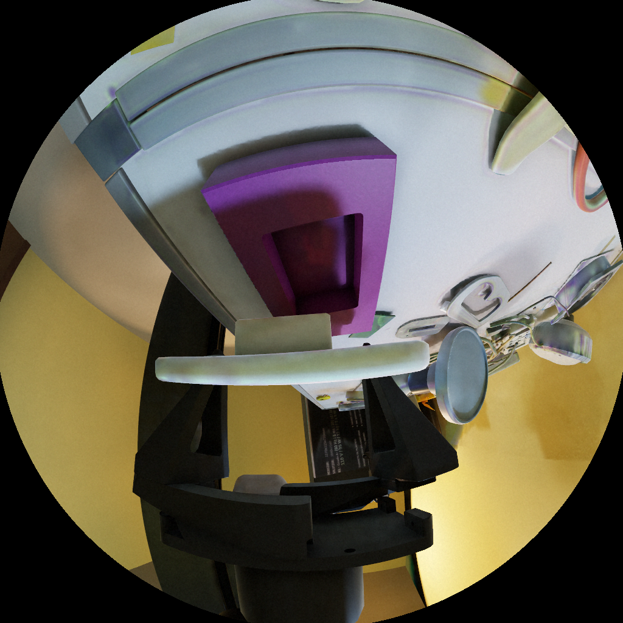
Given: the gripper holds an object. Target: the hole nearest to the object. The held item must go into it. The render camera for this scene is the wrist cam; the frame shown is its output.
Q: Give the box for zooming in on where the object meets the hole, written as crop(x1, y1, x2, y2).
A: crop(150, 170, 430, 450)
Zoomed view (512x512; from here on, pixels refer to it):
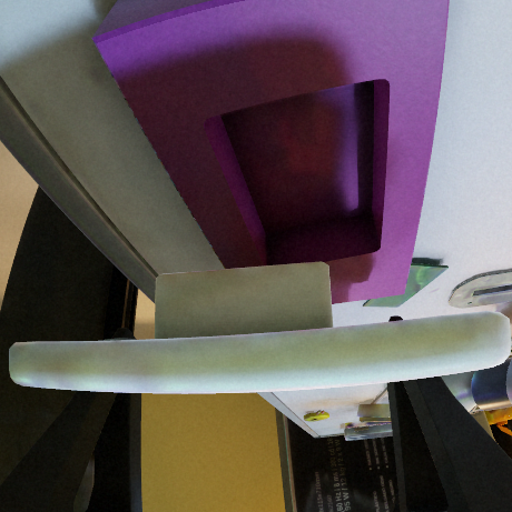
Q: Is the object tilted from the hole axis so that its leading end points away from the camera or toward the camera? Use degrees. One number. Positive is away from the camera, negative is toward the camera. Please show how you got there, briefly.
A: If it were straight, the object would be seen about 65° from end-on
It's seen about 77° from end-on
Its tail end leans 77 - 65 = 12° away from the camera, so its leading end points toward the camera
So: -12
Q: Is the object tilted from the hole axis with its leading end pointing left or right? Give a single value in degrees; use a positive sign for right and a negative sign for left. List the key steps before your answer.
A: Leading end at [254, 296]
20 mm back along its center line: [257, 374]
If it were straight, that would be at [257, 371]
The difference has a component of 0.6 px left
At about 4.1 px/mm, that's 0.6 / 4.1 = 0.1 mm
Its tail end leans asin(0.1 / 20) = 0° that way
So: 0
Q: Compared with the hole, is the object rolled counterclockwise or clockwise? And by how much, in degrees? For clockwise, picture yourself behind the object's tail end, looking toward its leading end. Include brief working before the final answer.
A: Across its leading end, its midline runs from [192, 299] to [318, 292]
Matched to the hole, that would run from [194, 301] to [318, 290]
So it's rolled about 7° clockwise
So: clockwise, 7°
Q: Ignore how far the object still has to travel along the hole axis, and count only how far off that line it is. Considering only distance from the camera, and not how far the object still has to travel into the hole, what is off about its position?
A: It is too far from the camera
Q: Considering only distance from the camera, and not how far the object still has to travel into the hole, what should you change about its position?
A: Move it closer to the camera
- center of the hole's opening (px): [312, 199]
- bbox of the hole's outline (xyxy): [210, 79, 389, 272]
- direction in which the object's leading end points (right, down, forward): [-0.06, -0.95, 0.31]
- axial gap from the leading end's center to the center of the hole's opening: 15.6 mm
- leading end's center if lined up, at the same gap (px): [319, 255]
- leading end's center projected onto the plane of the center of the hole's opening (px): [253, 245]
